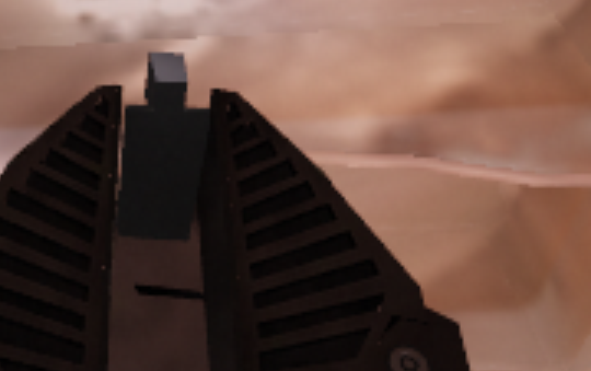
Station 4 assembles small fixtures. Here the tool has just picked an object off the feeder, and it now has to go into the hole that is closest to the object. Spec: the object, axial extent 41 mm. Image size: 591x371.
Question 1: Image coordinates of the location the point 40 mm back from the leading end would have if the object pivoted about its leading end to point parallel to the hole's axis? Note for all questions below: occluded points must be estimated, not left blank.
(171, 96)
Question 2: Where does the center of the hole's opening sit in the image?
(169, 292)
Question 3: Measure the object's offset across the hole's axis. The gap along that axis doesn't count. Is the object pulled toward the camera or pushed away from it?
pulled
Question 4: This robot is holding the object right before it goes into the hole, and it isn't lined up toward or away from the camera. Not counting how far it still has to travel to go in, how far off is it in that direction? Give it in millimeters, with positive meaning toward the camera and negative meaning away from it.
+4 mm
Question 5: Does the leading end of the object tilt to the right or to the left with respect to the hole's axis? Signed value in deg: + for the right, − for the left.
+1
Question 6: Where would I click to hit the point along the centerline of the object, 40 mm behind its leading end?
(171, 64)
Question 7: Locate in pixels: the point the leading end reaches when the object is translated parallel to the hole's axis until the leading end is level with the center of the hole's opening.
(143, 305)
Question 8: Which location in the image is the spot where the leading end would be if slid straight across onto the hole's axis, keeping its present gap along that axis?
(181, 227)
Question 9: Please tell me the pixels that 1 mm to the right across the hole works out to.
4.8
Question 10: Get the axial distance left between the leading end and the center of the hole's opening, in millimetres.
24 mm
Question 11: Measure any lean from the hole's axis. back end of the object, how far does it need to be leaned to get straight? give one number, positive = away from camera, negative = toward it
-11°
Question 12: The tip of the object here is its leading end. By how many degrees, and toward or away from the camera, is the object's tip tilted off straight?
11 degrees, toward the camera.
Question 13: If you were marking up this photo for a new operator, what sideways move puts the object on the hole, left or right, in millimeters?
Right, 5 mm
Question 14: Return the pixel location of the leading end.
(152, 240)
